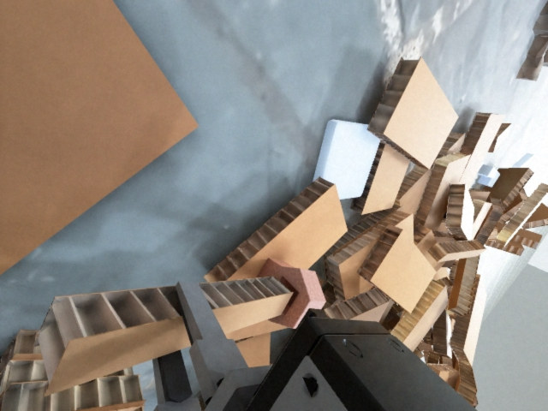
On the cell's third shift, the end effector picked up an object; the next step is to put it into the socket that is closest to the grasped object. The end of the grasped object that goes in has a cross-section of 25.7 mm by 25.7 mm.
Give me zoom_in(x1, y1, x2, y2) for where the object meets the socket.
zoom_in(170, 250, 320, 400)
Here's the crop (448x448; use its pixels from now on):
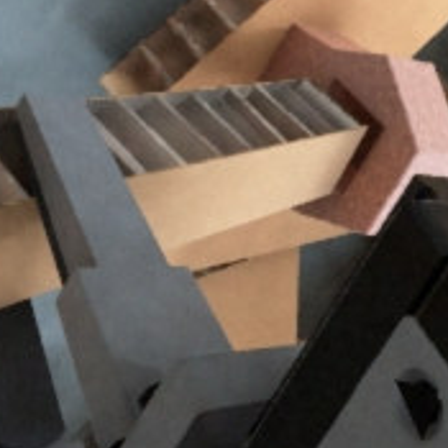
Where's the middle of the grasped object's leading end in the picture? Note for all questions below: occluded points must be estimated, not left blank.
[320, 134]
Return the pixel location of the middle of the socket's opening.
[338, 134]
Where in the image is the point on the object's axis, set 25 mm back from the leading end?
[277, 143]
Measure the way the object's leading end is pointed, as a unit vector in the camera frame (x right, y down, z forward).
[0.54, 0.18, 0.82]
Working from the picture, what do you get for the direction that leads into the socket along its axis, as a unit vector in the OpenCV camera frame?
[0.65, 0.30, 0.70]
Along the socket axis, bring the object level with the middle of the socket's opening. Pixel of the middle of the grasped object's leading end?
[330, 135]
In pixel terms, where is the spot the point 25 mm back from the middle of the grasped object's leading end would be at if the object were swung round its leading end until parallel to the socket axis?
[268, 130]
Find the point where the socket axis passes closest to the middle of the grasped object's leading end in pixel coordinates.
[329, 133]
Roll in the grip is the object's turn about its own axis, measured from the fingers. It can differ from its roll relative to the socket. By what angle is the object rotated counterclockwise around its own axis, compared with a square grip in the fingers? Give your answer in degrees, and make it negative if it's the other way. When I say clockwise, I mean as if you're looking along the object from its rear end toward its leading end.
2
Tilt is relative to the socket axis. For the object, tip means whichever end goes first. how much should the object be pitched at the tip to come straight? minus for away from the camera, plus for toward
+9°
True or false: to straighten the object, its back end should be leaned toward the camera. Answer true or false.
false
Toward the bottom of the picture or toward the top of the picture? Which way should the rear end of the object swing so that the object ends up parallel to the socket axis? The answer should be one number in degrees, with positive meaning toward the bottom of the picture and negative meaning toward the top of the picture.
-8
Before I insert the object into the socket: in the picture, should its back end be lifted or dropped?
Lifted
